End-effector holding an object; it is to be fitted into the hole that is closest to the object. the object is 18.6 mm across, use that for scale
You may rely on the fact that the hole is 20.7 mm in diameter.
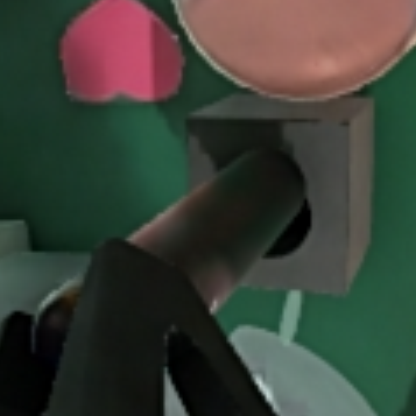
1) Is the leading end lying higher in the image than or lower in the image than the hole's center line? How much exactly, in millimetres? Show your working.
Leading end at [268, 186], hole at [268, 216]
Gap along the axis ≈ 1.1 mm
Pushed straight in, it lands at [269, 185]
Its miss has a component of 30.9 px toward the top of the picture
Scale that way ≈ 4.11 px/mm
Offset = 30.9 / 4.11 = 7.5 mm
So: 7.5 mm higher
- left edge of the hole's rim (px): [226, 211]
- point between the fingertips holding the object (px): [90, 292]
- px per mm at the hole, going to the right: 4.1
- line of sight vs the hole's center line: 20°
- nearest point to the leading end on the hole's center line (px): [267, 217]
